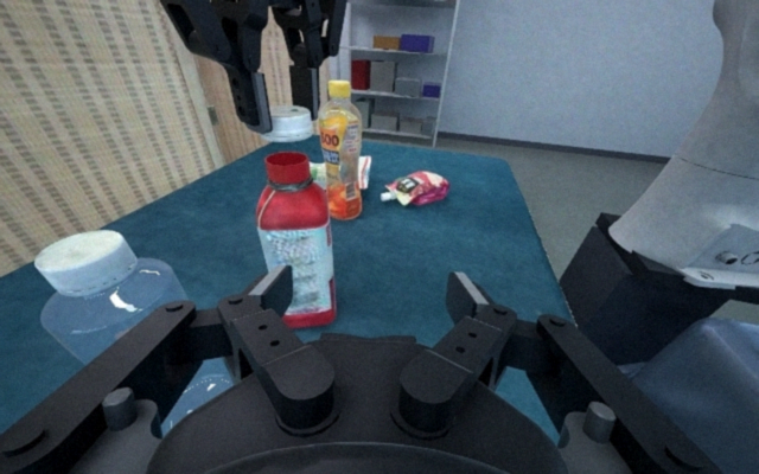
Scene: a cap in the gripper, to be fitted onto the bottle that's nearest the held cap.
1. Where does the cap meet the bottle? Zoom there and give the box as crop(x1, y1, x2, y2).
crop(230, 70, 350, 190)
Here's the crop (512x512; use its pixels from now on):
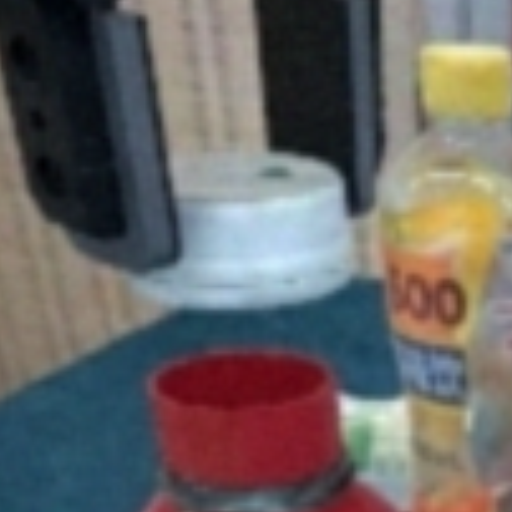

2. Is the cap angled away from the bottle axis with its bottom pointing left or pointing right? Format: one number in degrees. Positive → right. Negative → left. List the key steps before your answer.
Bottom at [242, 275]
10 mm back along its center line: [233, 218]
If it were straight, that would be at [234, 218]
The difference has a component of 0.9 px left
At about 5.77 px/mm, that's 0.9 / 5.77 = 0.2 mm
Its tail end leans asin(0.2 / 10) = 1° that way, so its bottom points right
Answer: 1
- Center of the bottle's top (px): [242, 379]
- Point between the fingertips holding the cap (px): [228, 198]
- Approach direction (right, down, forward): [-0.06, 0.81, 0.58]
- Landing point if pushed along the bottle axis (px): [255, 369]
